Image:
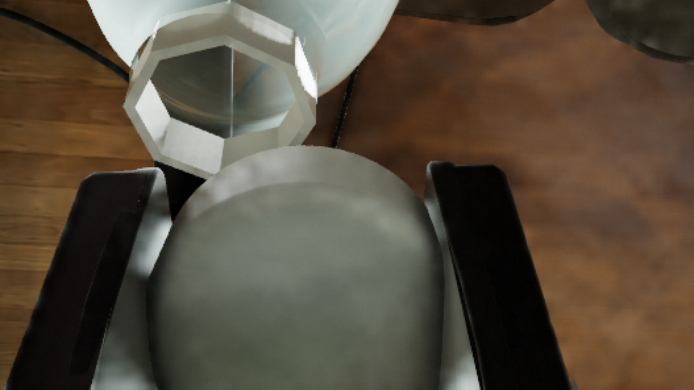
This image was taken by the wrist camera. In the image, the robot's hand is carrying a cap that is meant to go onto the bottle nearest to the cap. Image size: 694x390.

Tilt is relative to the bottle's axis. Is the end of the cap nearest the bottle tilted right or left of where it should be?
right
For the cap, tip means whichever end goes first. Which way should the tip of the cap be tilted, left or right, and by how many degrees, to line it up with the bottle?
Left, 3 degrees
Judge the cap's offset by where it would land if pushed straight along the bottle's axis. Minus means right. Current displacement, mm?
-11.0 mm
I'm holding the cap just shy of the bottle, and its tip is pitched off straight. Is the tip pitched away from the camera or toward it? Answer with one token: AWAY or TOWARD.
AWAY
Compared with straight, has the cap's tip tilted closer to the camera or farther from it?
Farther from the camera.
